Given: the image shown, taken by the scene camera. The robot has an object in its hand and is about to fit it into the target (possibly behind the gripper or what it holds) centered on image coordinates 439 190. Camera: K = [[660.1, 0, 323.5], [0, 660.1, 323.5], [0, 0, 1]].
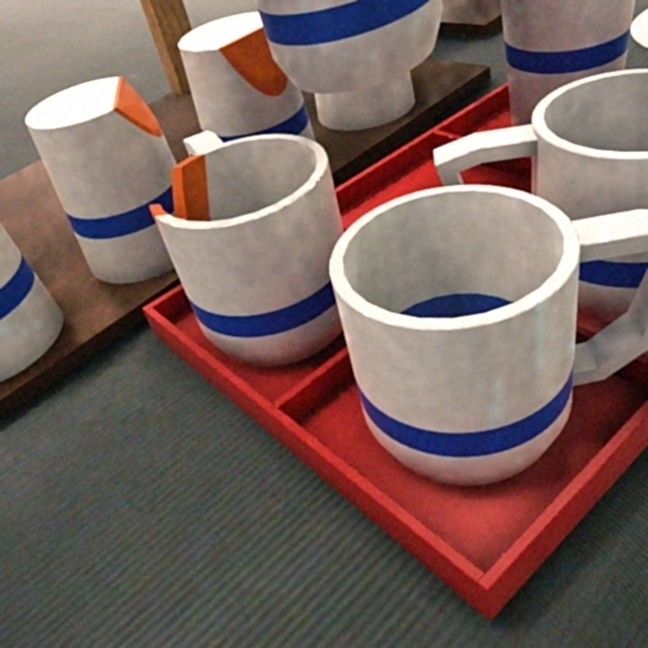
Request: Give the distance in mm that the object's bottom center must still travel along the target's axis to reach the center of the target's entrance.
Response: 61.1 mm
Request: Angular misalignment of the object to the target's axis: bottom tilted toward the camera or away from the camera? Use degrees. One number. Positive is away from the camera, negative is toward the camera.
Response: 1.2
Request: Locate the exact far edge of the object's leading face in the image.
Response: (361, 34)
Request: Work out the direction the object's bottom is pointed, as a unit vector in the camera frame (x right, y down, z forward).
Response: [0.26, 0.72, 0.64]
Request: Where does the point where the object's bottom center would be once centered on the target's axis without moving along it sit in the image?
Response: (424, 33)
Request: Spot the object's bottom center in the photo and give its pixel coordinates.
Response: (362, 59)
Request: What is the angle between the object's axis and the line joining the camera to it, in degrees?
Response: 70.4 degrees
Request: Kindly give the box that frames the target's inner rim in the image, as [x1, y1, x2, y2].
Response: [310, 132, 579, 269]
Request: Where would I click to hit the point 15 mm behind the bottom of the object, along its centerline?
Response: (351, 13)
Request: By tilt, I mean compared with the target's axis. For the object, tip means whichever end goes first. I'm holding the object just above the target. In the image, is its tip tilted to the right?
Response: Yes
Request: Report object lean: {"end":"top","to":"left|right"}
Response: {"end":"top","to":"left"}
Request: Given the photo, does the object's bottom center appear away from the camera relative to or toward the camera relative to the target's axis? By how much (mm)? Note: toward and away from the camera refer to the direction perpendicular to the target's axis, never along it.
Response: Toward, 13.9 mm
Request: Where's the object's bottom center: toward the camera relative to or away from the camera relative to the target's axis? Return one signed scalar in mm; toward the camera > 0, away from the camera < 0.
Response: 13.9
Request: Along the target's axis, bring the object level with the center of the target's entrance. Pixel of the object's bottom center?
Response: (387, 216)
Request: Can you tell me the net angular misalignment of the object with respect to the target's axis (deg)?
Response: 3.8 degrees
